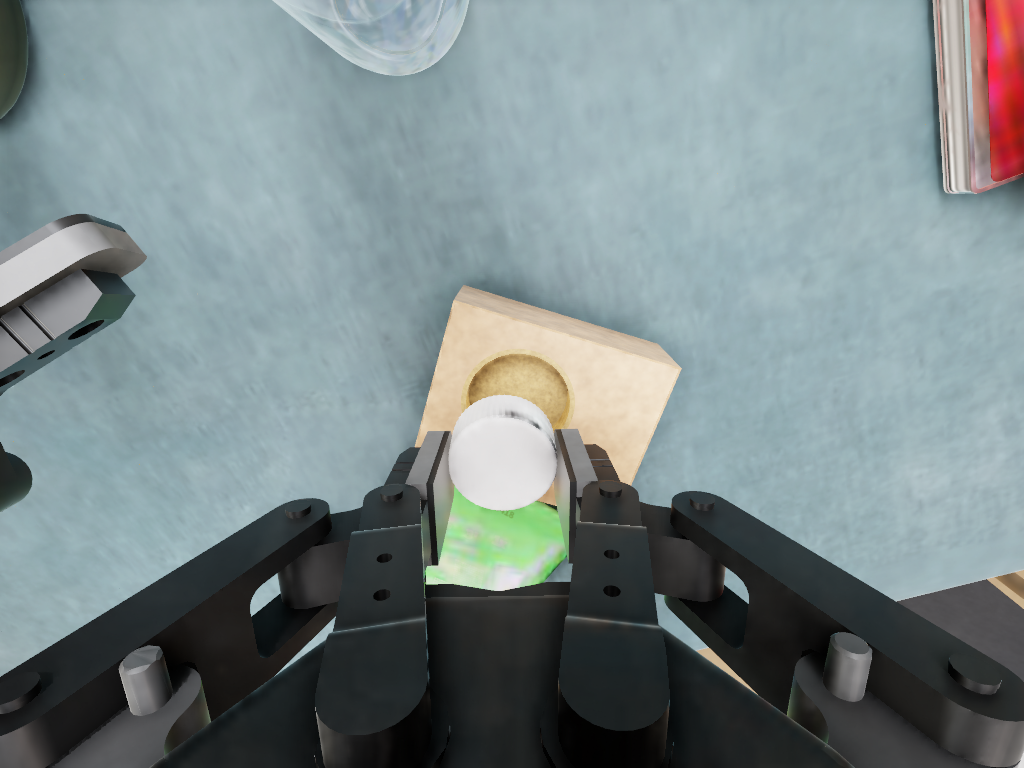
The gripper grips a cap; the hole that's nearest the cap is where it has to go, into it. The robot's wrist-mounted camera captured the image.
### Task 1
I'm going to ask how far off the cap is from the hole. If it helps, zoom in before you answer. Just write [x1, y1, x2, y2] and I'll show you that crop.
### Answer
[380, 250, 640, 510]
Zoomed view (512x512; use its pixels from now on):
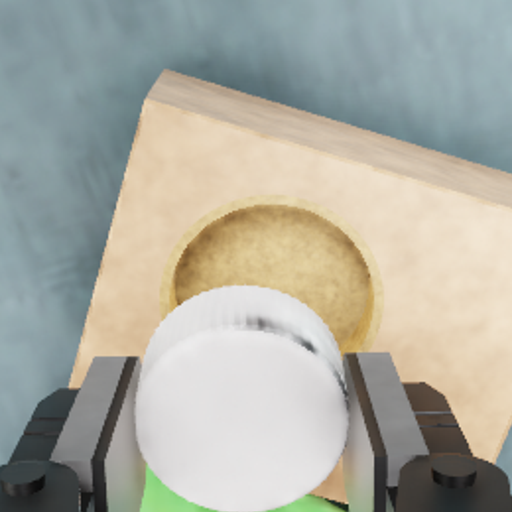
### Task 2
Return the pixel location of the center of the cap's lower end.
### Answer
(243, 373)
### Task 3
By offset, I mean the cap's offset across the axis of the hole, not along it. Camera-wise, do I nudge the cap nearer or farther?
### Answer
nearer
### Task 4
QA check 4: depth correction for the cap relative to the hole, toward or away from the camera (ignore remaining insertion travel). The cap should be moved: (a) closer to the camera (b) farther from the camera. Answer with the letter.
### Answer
a
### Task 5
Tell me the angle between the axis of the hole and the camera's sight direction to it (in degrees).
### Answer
21.5°
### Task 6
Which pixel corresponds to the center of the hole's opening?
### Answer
(271, 302)
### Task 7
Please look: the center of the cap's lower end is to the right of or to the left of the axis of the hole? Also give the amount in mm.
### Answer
Left, 4.5 mm
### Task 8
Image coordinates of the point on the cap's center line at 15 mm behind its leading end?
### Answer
(242, 422)
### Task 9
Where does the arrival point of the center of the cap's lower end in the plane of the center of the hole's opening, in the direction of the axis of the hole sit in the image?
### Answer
(247, 310)
